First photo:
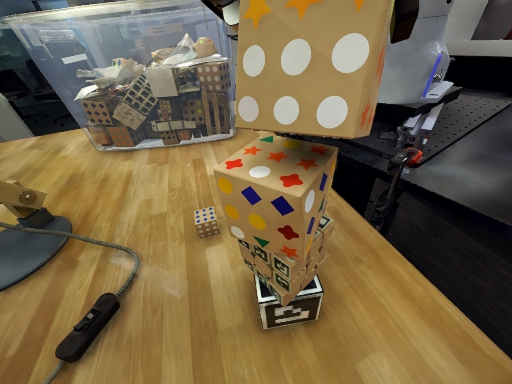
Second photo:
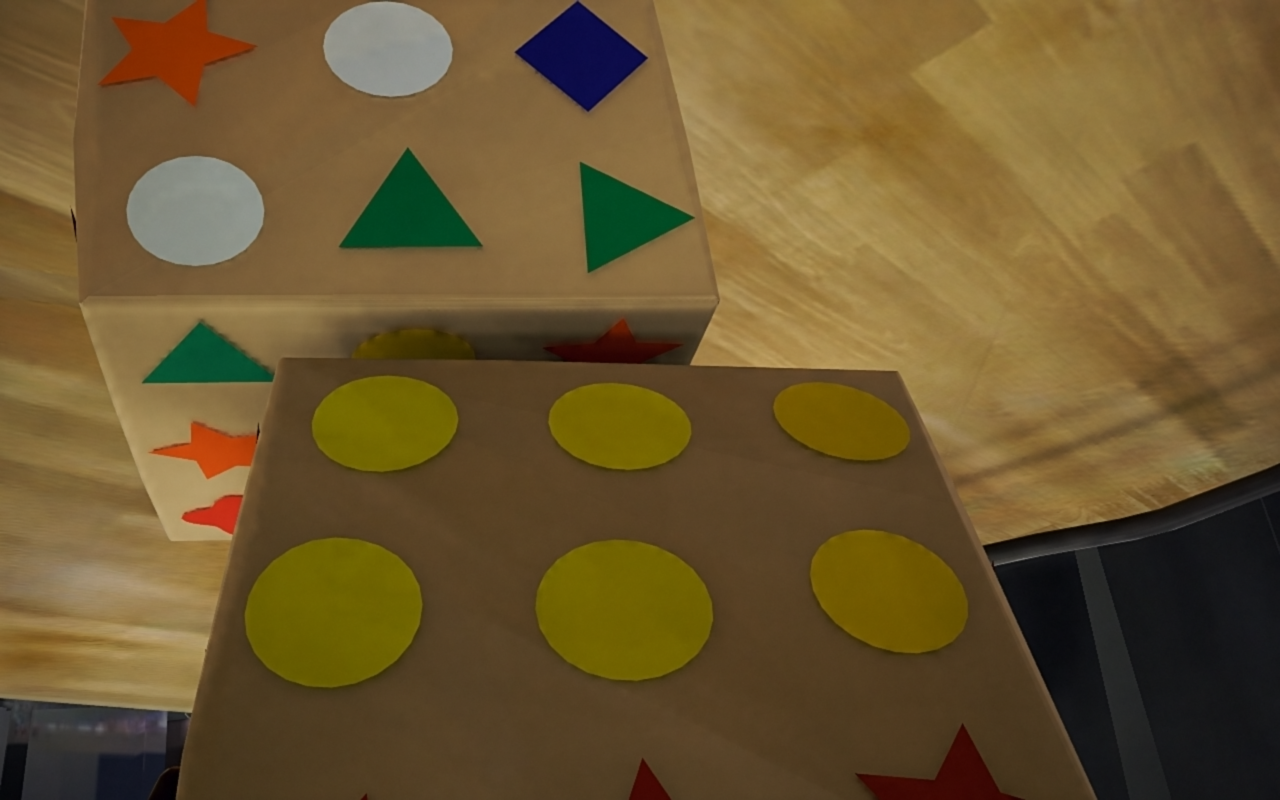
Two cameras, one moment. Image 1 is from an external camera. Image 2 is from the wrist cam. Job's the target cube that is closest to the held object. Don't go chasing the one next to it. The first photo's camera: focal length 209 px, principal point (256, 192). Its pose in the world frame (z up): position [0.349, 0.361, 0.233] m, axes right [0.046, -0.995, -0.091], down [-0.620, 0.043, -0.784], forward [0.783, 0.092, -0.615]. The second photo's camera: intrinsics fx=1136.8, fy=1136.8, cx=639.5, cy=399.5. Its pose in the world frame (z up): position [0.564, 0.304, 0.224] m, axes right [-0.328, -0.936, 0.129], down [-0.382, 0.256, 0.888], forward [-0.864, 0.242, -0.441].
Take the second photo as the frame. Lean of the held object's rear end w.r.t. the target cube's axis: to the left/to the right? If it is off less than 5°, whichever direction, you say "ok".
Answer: ok

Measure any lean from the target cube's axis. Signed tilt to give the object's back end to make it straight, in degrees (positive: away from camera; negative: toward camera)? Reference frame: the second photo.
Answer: +21°

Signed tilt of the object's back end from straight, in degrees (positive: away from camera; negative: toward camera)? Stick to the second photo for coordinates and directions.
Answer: -21°

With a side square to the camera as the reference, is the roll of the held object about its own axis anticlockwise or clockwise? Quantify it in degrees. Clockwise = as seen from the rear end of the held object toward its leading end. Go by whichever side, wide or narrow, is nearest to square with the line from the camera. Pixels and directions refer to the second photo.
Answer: Clockwise, 10°

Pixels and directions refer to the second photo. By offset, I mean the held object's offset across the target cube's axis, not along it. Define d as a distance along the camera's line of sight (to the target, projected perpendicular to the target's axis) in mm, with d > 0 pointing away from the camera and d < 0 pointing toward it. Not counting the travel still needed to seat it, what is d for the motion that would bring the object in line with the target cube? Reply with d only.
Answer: 2.3

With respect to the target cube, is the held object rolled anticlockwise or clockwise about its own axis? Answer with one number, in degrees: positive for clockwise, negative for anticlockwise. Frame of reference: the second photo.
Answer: -2

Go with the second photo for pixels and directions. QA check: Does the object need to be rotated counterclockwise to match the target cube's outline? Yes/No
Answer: No

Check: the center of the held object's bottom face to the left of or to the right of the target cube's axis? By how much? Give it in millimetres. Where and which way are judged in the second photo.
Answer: Right, 16.8 mm

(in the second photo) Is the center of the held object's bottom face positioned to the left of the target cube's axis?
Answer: No
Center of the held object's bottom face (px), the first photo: (307, 133)
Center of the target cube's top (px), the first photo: (277, 156)
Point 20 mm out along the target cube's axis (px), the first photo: (276, 124)
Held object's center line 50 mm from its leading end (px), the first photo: (322, 21)
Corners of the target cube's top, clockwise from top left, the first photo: (211, 167), (263, 132), (339, 145), (300, 196)
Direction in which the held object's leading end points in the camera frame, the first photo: [-0.06, 0.94, 0.32]
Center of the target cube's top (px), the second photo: (407, 447)
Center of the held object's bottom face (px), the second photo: (575, 561)
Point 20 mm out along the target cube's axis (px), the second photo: (414, 626)
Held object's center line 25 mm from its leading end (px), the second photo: (601, 781)
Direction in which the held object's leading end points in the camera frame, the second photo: [-0.13, -0.67, 0.73]
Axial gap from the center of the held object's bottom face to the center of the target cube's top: 15.5 mm
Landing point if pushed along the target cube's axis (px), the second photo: (560, 426)
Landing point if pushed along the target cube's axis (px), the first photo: (305, 158)
